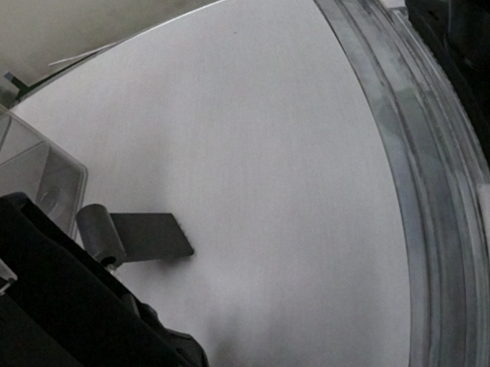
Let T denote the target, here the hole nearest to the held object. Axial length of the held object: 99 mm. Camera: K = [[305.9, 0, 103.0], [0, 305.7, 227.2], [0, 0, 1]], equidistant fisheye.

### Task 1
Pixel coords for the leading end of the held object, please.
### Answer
[109, 265]
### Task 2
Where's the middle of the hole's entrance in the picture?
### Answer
[108, 261]
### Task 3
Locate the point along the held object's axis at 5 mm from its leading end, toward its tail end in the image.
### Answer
[111, 271]
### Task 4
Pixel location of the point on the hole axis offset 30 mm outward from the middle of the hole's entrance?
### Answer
[122, 300]
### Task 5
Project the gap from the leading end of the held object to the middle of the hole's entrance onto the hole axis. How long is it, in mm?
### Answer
8.1 mm
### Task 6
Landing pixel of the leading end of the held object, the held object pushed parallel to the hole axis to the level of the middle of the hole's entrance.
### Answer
[106, 255]
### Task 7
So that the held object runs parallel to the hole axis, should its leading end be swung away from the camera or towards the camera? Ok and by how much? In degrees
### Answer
Unclear from this view: probably between 13° towards and 17° away. A closer look or another angle would help.
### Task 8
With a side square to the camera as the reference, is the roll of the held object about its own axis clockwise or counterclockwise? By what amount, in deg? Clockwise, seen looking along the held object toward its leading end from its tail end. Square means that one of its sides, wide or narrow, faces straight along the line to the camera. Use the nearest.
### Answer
Can't tell exactly from this view: somewhere between 53° clockwise and 10° clockwise. I'd look again from closer, or from another side.
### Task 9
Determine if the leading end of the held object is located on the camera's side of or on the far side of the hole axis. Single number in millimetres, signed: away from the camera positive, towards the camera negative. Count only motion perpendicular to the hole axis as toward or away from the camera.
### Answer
-7.7
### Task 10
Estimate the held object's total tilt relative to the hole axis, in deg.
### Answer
7
